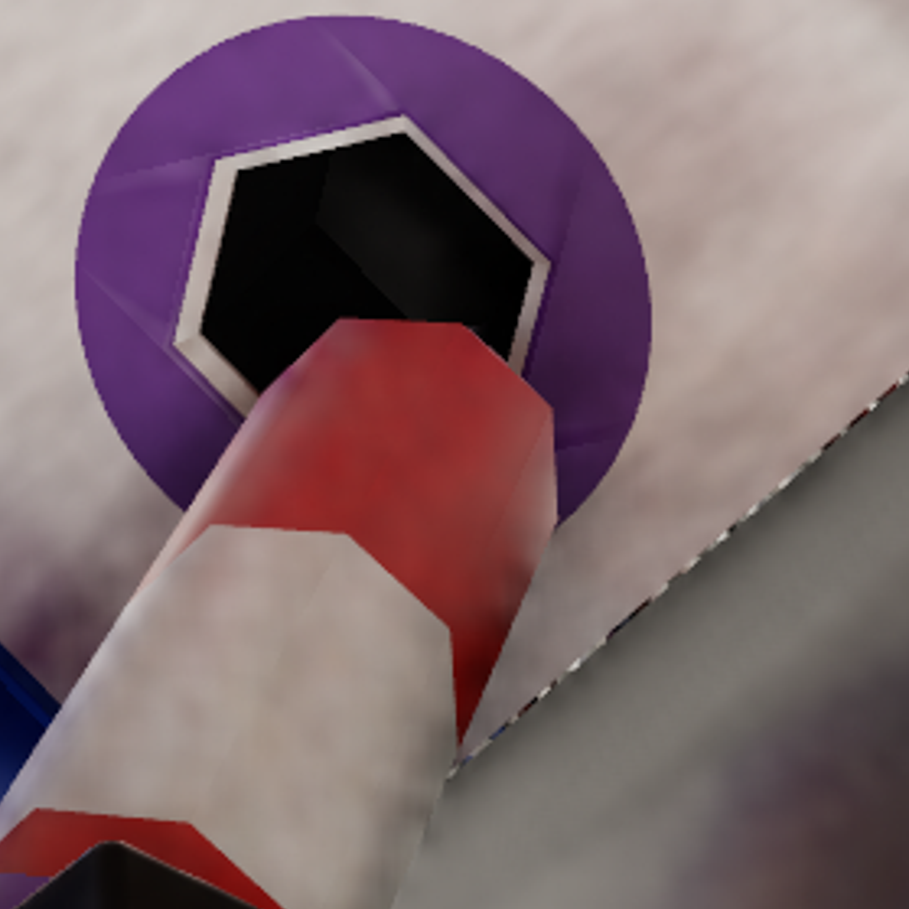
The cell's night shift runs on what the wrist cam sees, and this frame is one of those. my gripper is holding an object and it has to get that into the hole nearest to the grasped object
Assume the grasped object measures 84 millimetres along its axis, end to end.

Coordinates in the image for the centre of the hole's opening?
(356, 308)
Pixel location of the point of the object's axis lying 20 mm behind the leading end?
(356, 554)
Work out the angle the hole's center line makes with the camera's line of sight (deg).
22
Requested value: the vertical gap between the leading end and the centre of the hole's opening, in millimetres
1.2
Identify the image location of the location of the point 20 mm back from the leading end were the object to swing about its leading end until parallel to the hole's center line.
(357, 501)
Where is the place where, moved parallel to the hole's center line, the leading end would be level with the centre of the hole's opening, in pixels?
(453, 375)
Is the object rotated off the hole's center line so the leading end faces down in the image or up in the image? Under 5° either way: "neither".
up
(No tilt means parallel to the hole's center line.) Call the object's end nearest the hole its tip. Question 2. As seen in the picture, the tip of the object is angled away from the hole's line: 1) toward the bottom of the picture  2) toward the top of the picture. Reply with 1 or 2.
2
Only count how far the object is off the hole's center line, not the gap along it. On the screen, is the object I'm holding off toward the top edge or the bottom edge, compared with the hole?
bottom
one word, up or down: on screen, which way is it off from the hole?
down
